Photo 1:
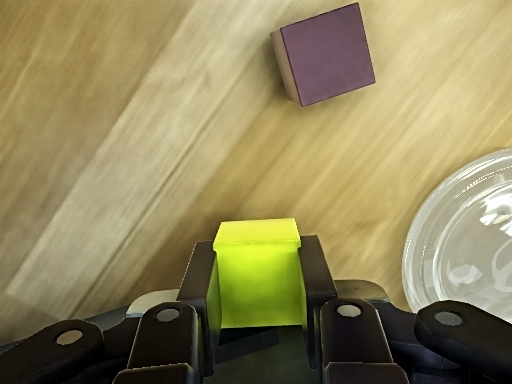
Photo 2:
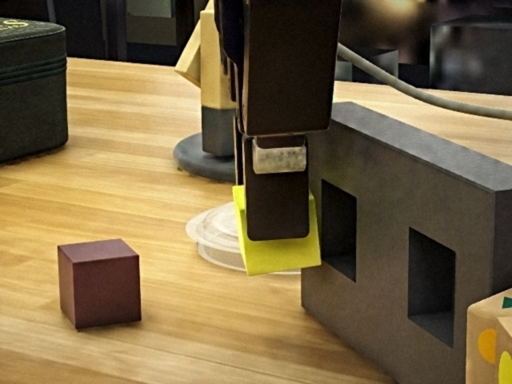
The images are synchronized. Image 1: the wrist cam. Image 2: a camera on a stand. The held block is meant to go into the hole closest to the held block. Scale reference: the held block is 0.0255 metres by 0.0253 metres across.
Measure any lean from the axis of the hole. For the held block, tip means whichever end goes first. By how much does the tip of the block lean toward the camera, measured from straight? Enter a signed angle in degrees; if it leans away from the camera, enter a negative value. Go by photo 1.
5°
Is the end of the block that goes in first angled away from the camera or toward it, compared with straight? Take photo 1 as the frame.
toward
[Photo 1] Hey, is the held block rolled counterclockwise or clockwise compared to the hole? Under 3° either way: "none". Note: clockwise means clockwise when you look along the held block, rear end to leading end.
Clockwise
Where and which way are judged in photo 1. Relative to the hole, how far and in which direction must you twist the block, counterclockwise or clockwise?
Twist it 5° counterclockwise.
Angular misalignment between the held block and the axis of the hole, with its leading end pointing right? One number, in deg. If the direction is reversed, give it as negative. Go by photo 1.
-15
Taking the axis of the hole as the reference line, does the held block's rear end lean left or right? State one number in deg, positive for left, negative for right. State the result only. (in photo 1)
-15
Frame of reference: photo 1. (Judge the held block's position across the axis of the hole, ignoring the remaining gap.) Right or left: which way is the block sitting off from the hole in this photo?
right
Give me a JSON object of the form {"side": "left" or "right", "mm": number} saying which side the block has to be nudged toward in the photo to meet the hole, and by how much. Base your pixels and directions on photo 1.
{"side": "left", "mm": 12.2}
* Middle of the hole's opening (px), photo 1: (230, 328)
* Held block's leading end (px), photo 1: (261, 307)
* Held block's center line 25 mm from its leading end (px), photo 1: (257, 234)
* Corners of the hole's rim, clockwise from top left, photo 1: (189, 316), (268, 291), (279, 343), (183, 374)
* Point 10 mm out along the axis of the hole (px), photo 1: (220, 304)
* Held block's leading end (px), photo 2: (312, 219)
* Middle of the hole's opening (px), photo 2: (338, 229)
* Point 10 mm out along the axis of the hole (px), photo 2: (312, 232)
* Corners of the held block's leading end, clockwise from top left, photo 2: (303, 174), (314, 198), (321, 265), (310, 239)
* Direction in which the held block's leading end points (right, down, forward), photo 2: [0.99, -0.15, 0.07]
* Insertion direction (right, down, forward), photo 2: [0.94, -0.10, 0.34]
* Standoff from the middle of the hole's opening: 4.6 mm
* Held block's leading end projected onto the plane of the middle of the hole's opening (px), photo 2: (324, 218)
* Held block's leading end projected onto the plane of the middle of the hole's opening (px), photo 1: (266, 319)
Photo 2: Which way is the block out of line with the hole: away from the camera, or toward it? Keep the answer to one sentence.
It is out of line away from the camera.
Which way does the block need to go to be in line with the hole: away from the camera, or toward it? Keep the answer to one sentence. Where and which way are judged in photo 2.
It needs to go toward the camera.
